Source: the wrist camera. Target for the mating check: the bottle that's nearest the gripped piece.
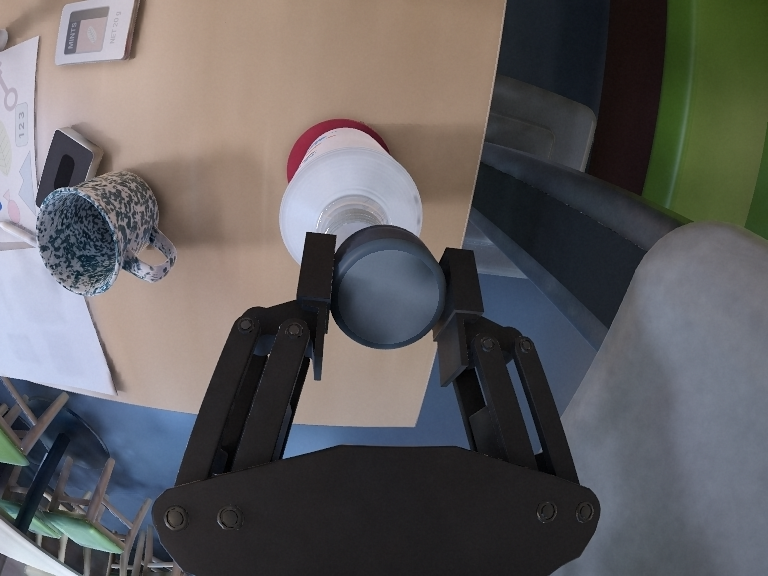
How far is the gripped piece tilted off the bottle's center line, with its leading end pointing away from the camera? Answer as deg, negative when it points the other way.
+7.4
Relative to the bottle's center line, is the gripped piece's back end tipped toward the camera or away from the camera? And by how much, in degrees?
7.4° toward
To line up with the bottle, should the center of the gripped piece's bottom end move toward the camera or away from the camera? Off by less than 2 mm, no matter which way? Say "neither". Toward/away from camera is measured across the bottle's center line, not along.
Away
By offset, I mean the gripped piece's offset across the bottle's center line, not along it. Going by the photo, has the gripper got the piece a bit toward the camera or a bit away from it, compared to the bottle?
A bit toward the camera, 3.0 mm.
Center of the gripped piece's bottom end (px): [382, 276]
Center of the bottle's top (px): [356, 251]
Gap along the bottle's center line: 28.9 mm
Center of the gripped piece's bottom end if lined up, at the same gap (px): [361, 289]
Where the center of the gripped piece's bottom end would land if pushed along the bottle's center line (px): [372, 240]
